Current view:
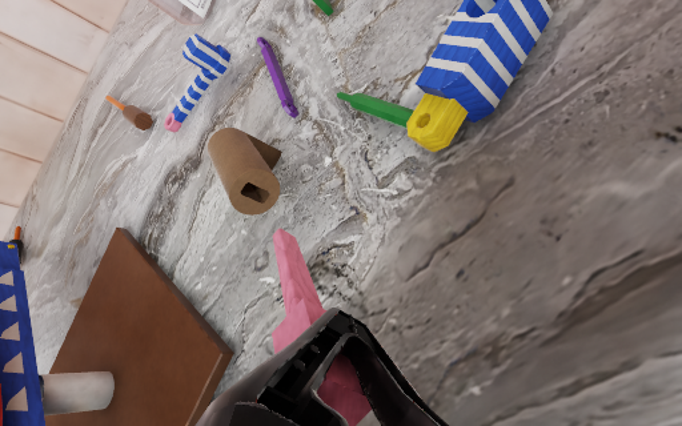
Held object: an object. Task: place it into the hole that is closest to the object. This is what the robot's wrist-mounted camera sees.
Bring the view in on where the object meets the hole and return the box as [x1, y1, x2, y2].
[220, 150, 390, 320]
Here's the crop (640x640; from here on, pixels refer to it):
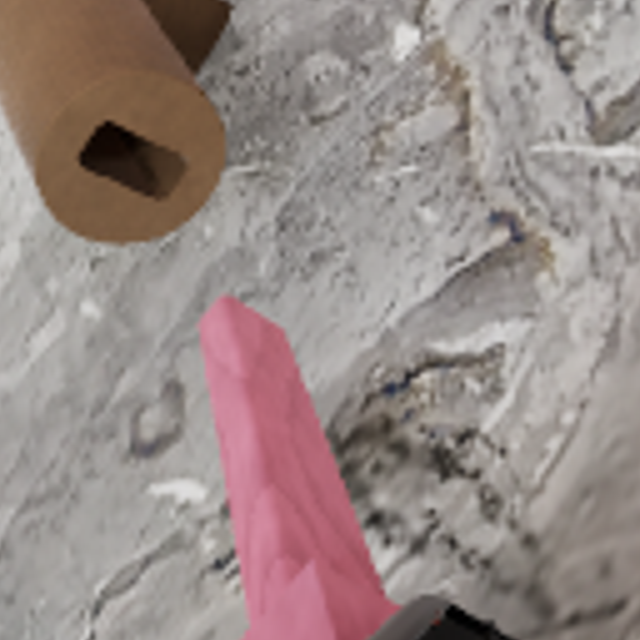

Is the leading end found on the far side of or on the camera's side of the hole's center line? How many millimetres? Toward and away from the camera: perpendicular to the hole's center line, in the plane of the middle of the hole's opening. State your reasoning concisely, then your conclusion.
Leading end at (240, 327), hole at (134, 162)
Gap along the axis ≈ 31.9 mm
Pushed straight in, it lands at (164, 197)
Its miss has a component of 45.5 px away from the camera
Scale that way ≈ 6.38 px/mm
Offset = 45.5 / 6.38 = 7.1 mm
Answer: Far side, 7.1 mm

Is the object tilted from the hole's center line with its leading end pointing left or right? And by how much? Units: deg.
Right, 7°

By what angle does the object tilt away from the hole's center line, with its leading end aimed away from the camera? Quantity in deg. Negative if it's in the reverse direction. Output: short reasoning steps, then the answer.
If it were straight, the object would be seen about 39° from end-on
It's seen about 30° from end-on
Its rear end leans 39 - 30 = 9° towards the camera, so its leading end points away from the camera
Answer: +9

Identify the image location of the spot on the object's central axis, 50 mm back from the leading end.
(316, 594)

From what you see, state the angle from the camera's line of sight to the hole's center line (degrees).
32°

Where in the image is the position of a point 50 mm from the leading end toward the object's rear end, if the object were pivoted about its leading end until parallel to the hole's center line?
(409, 617)

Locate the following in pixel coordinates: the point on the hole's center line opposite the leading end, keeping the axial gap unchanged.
(208, 290)
